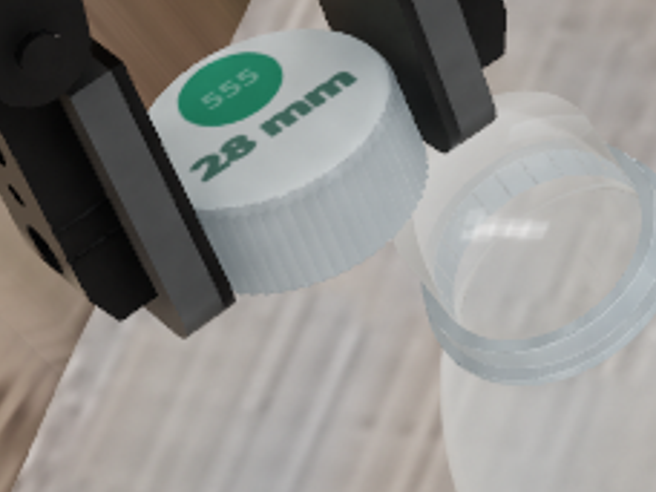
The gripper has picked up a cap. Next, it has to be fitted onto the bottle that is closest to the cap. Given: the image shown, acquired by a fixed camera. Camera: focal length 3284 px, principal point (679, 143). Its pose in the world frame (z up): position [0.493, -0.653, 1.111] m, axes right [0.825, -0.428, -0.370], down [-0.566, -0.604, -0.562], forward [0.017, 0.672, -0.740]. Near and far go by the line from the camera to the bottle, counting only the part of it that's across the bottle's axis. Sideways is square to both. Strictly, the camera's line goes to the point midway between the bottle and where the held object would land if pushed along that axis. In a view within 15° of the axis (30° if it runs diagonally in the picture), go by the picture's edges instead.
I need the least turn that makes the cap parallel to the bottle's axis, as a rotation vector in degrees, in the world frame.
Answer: [7, -12, 0]
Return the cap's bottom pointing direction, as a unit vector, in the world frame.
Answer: [-0.21, -0.11, -0.97]
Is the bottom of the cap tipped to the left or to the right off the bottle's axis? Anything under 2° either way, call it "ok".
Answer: Left
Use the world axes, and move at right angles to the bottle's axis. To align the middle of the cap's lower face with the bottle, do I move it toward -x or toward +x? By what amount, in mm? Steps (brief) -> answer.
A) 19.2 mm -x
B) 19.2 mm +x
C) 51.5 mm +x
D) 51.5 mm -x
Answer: Move to the right ≈ 18.2 mm, along [1.00, 0.09, 0.00]
Move further from the camera ≈ -11.5 mm, along [-0.09, 1.00, 0.00]
x: 18.2 × 1.0 + -11.5 × -0.09 = 19.2 mm
=> B
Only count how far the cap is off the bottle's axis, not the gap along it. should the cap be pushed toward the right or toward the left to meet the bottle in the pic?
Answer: toward the right
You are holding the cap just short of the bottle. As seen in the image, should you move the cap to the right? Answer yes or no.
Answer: Yes
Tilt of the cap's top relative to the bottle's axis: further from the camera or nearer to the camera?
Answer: Further
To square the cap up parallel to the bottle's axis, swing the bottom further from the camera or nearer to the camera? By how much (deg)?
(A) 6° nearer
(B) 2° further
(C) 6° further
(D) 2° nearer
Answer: C
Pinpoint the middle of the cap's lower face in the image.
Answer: (298, 199)
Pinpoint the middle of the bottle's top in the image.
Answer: (493, 184)
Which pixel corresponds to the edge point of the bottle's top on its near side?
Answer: (548, 252)
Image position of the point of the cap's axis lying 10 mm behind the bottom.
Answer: (270, 134)
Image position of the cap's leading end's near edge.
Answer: (354, 269)
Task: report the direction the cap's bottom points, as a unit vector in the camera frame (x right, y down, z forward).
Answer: [0.24, 0.73, 0.64]
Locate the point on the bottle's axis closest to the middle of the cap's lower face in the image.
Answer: (471, 156)
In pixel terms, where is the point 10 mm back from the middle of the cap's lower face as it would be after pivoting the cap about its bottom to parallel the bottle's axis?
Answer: (257, 150)
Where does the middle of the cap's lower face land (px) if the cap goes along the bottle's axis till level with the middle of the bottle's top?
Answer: (321, 227)
